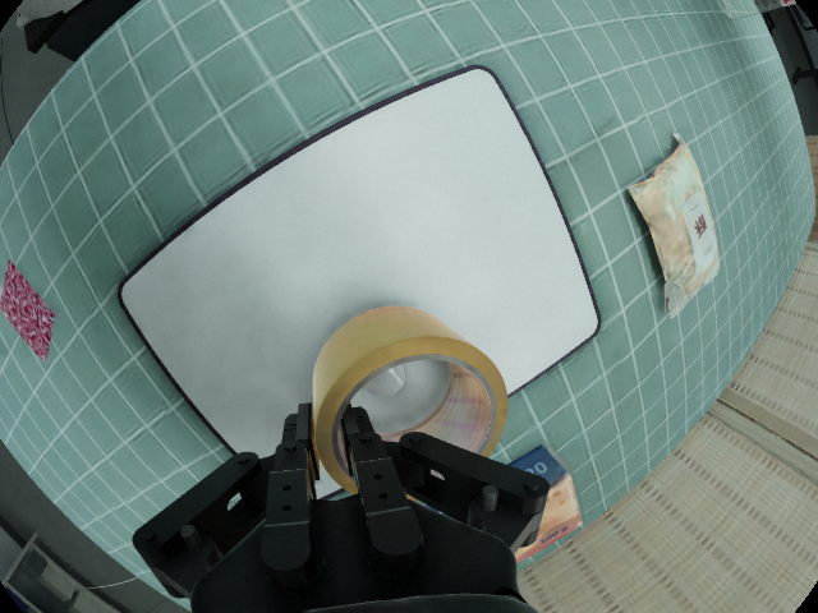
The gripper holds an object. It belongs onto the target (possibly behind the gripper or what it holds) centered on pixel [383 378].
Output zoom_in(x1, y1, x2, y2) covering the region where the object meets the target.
zoom_in(240, 260, 510, 530)
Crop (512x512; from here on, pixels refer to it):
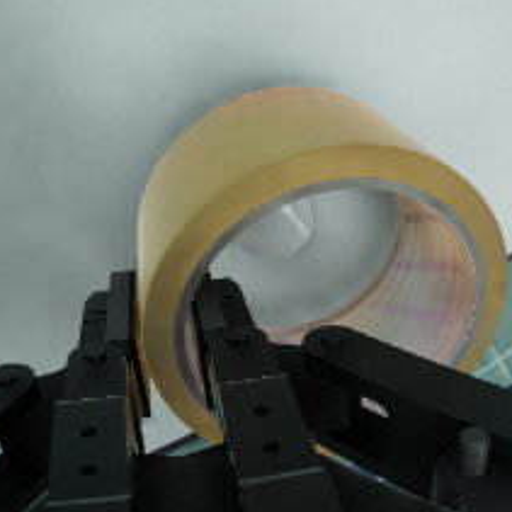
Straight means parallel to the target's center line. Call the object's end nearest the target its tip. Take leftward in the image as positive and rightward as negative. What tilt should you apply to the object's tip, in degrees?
-5°
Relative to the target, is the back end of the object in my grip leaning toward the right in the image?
Yes
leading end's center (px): (287, 230)
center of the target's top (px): (272, 224)
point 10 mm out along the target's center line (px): (276, 237)
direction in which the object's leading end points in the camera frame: [-0.27, -0.23, 0.93]
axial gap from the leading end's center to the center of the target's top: 8 mm
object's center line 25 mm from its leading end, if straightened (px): (299, 268)
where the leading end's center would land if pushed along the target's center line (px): (284, 219)
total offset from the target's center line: 4 mm
